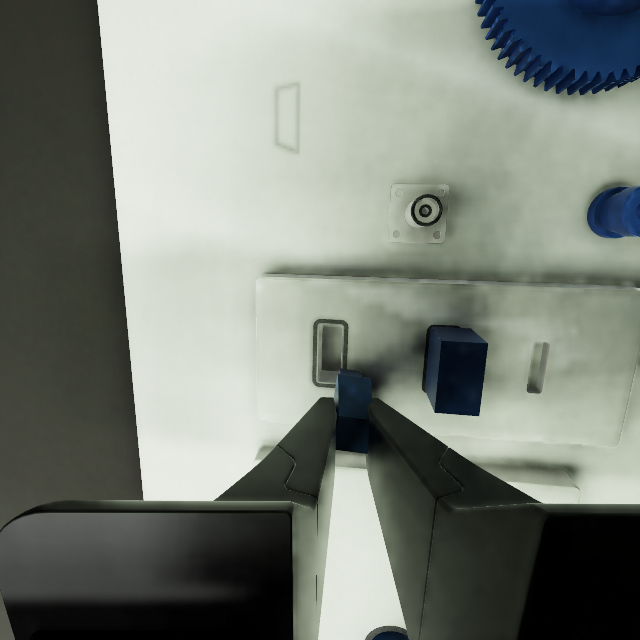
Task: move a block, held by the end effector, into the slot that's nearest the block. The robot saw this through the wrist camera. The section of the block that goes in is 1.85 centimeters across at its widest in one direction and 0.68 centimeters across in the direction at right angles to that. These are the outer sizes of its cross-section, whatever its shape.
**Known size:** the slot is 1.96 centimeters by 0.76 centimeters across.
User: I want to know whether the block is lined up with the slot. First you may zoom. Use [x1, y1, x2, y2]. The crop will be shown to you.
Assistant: [240, 310, 450, 520]
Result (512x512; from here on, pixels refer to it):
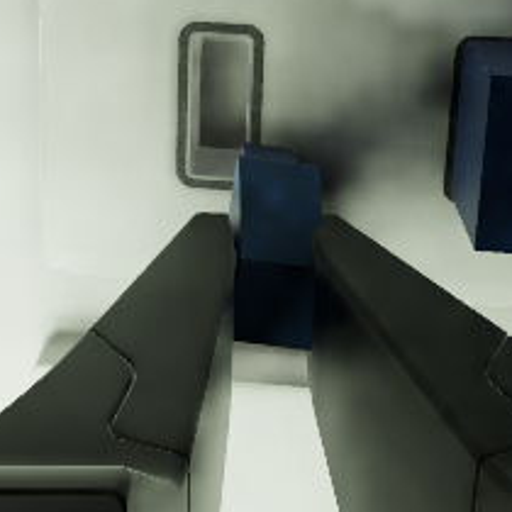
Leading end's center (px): [257, 209]
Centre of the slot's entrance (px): [219, 108]
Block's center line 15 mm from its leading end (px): [267, 260]
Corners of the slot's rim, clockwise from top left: [192, 35], [250, 38], [245, 178], [189, 175]
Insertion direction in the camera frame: [0.11, -0.22, 0.97]
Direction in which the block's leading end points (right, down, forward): [-0.01, -0.20, 0.98]
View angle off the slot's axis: 18°
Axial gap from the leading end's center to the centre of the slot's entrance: 1.0 mm
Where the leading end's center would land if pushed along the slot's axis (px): [257, 206]
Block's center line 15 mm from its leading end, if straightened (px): [252, 262]
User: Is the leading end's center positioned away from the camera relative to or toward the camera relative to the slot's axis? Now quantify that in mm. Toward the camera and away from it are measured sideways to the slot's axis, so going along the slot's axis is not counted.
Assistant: 12.9 mm away
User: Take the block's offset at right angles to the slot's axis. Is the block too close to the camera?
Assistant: No.
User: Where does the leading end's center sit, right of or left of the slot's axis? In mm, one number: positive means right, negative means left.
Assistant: 7.3
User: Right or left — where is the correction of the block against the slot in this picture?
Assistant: Left
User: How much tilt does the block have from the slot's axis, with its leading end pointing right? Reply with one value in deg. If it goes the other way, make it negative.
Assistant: -7
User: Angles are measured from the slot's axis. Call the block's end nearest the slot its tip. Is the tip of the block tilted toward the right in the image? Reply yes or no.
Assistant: no
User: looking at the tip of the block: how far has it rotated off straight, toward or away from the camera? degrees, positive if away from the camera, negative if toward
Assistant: +2°
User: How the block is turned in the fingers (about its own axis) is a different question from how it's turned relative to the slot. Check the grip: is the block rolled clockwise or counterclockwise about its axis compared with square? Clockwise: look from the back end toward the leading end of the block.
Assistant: Clockwise
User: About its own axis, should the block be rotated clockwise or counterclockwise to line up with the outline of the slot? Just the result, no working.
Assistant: Counterclockwise
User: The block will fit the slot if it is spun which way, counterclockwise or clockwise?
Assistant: counterclockwise
